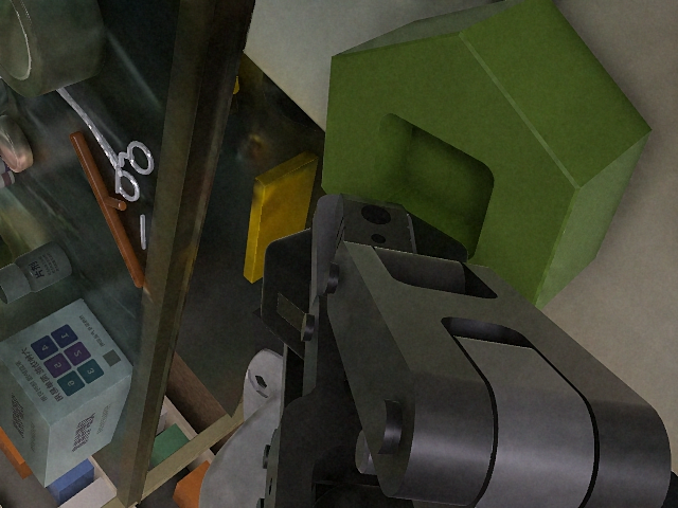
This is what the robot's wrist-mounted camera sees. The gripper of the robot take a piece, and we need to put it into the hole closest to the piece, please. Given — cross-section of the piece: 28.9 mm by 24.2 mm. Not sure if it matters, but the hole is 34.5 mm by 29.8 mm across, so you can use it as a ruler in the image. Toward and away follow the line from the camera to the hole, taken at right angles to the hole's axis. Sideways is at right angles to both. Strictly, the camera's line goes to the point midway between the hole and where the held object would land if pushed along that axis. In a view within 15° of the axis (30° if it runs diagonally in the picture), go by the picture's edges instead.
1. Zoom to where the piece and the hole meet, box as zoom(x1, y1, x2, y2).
zoom(220, 40, 620, 440)
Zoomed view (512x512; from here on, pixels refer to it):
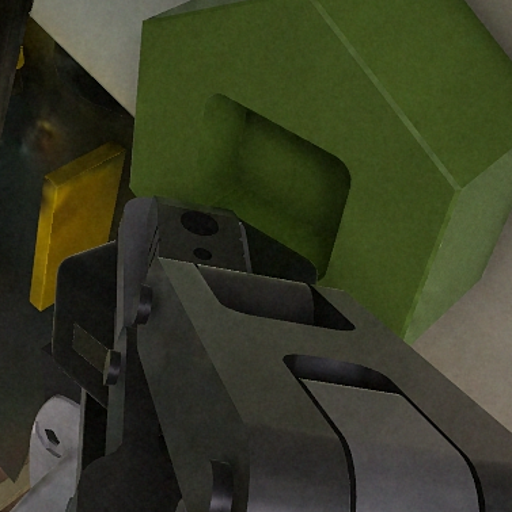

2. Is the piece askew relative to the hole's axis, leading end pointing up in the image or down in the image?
down

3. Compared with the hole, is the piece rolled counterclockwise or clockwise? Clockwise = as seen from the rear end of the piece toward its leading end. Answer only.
counterclockwise

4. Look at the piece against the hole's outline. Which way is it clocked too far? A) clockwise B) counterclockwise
B

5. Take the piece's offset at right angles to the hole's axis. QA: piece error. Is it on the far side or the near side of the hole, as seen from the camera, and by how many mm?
Far side, 9.2 mm

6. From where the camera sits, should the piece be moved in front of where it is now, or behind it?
in front

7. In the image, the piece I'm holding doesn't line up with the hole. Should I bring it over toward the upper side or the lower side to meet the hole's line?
upper

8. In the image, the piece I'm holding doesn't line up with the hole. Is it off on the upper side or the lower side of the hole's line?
lower
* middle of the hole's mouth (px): [265, 189]
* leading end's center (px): [260, 281]
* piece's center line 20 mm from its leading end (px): [187, 312]
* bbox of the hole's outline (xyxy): [190, 85, 356, 289]
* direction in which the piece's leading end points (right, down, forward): [0.74, -0.29, 0.61]
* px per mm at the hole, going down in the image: 5.1
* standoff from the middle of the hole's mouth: 6.8 mm
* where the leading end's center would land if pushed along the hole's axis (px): [280, 265]
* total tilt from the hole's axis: 10°
